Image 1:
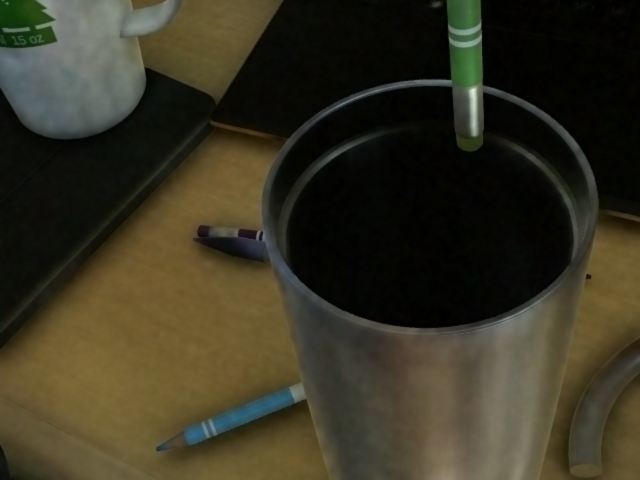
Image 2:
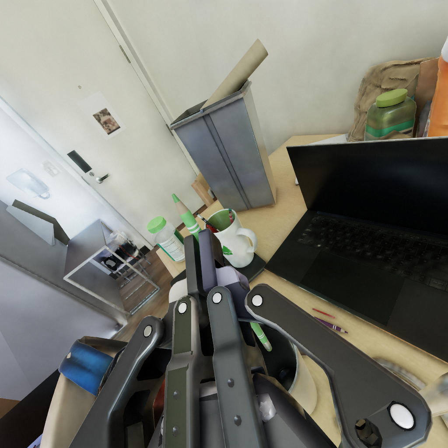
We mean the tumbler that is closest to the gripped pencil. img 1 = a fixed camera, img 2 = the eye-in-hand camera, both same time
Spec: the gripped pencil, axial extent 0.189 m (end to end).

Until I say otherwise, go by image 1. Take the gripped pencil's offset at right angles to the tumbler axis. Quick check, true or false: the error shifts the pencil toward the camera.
False
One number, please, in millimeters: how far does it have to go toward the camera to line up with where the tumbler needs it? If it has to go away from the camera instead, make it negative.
+9.4 mm
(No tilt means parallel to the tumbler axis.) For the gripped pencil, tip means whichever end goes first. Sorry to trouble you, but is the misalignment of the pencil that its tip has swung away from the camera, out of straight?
No
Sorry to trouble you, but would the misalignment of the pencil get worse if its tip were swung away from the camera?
No
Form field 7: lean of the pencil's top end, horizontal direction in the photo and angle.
Left, 3.0°
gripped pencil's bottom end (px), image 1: (470, 145)
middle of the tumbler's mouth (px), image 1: (426, 192)
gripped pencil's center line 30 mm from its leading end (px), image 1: (465, 37)
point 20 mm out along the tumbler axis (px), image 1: (424, 133)
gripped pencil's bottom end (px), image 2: (269, 348)
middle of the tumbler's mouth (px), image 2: (259, 355)
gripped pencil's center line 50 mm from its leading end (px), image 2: (253, 323)
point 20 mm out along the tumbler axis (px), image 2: (253, 350)
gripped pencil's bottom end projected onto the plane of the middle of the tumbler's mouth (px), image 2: (270, 350)
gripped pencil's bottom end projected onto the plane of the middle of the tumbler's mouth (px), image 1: (469, 163)
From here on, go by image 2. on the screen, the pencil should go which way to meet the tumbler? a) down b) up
a
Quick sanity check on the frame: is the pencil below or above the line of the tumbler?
Above
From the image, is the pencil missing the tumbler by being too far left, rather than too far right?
No
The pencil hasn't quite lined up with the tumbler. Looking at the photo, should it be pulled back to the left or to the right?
It should be pulled back to the left.
